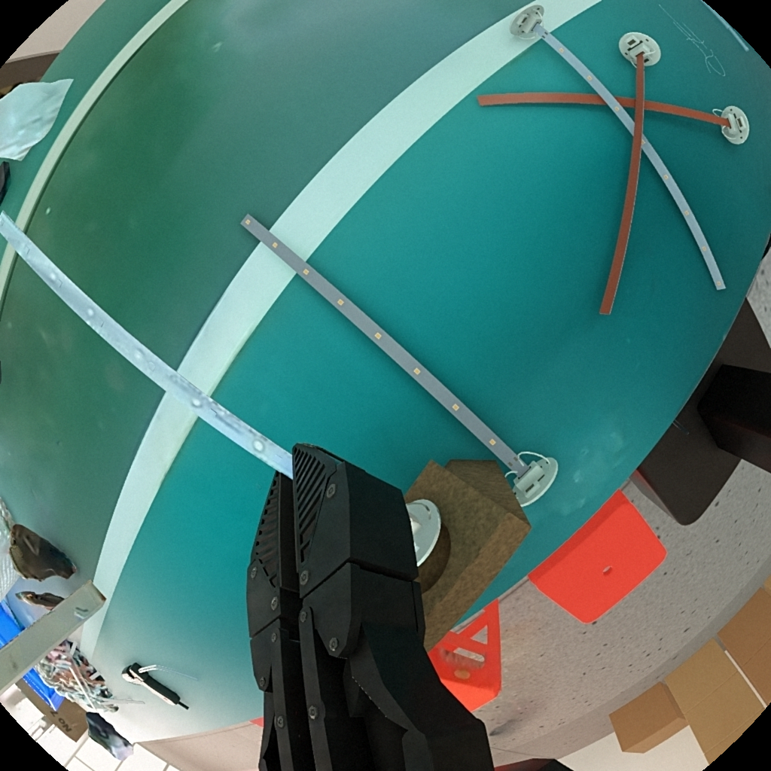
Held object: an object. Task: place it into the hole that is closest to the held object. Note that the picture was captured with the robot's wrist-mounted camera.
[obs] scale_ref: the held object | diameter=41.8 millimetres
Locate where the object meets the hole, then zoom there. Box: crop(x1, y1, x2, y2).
crop(60, 300, 530, 770)
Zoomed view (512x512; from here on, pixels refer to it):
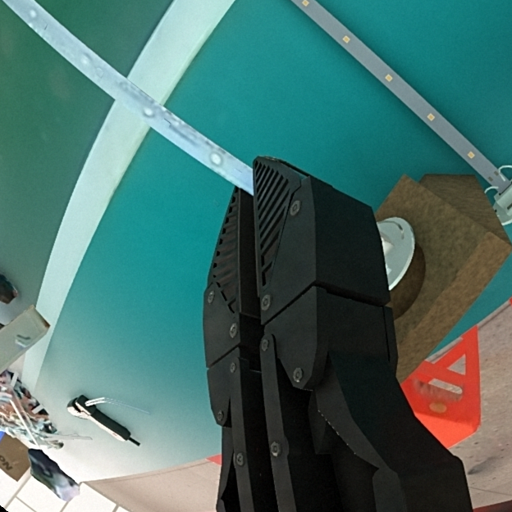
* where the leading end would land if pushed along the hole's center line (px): (393, 263)
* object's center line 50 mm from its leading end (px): (294, 207)
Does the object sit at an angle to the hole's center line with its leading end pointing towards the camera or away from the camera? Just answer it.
towards
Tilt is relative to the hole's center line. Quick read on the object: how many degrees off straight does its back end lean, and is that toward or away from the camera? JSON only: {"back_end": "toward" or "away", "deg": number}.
{"back_end": "away", "deg": 5.8}
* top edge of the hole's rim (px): (407, 235)
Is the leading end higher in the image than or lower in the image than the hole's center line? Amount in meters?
higher, 0.0079 m
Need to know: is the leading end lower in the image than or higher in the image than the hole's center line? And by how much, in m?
higher, 0.0079 m
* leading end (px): (381, 258)
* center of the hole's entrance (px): (386, 278)
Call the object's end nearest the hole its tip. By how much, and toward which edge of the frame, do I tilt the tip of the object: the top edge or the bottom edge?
2.7° toward the top edge
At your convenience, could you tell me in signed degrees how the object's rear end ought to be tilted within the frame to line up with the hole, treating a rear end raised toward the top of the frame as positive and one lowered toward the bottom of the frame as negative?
-2.7°
